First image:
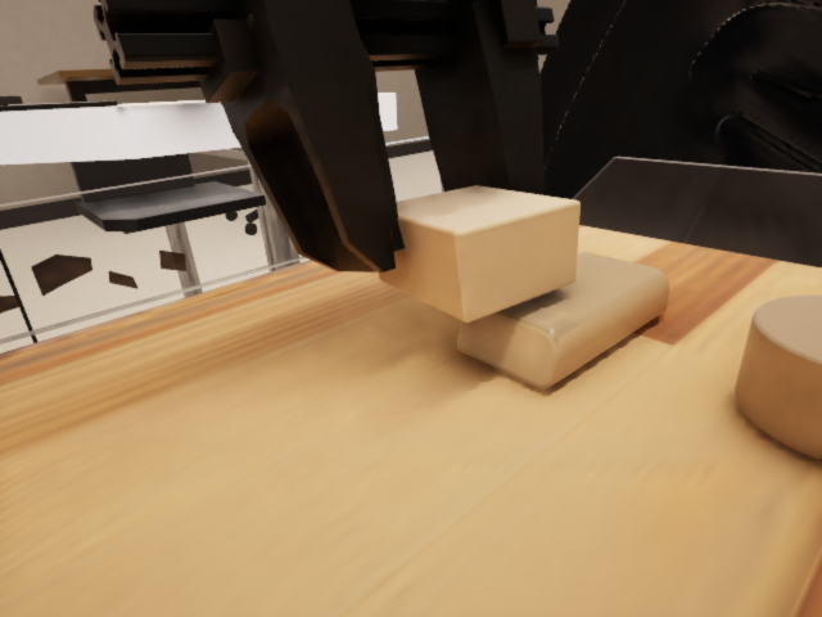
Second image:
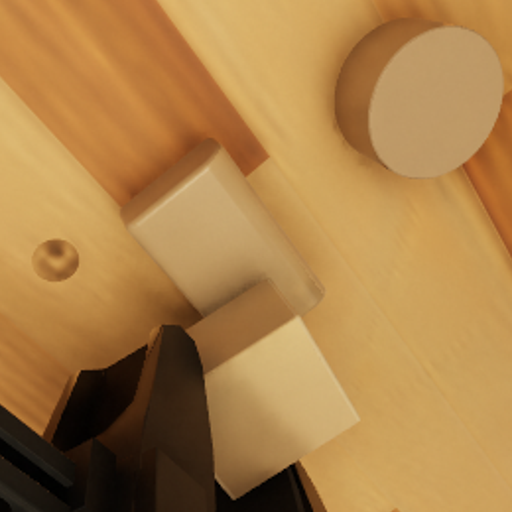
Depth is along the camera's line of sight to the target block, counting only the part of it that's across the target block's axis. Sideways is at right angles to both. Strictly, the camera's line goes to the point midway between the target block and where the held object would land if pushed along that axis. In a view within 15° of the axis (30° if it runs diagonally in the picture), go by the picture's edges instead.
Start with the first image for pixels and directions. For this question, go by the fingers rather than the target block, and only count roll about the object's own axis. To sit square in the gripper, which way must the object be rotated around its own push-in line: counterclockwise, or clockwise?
It must be rotated counterclockwise, by 6 degrees.
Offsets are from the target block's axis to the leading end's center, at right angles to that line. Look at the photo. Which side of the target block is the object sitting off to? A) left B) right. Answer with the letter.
A
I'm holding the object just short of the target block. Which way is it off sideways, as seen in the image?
Left.
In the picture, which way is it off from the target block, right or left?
left
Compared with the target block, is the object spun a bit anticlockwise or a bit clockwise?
clockwise
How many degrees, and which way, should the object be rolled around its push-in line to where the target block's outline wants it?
6° counterclockwise.
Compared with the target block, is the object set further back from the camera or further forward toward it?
Further forward
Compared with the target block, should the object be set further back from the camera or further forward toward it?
Further back
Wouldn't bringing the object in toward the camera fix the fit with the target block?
No
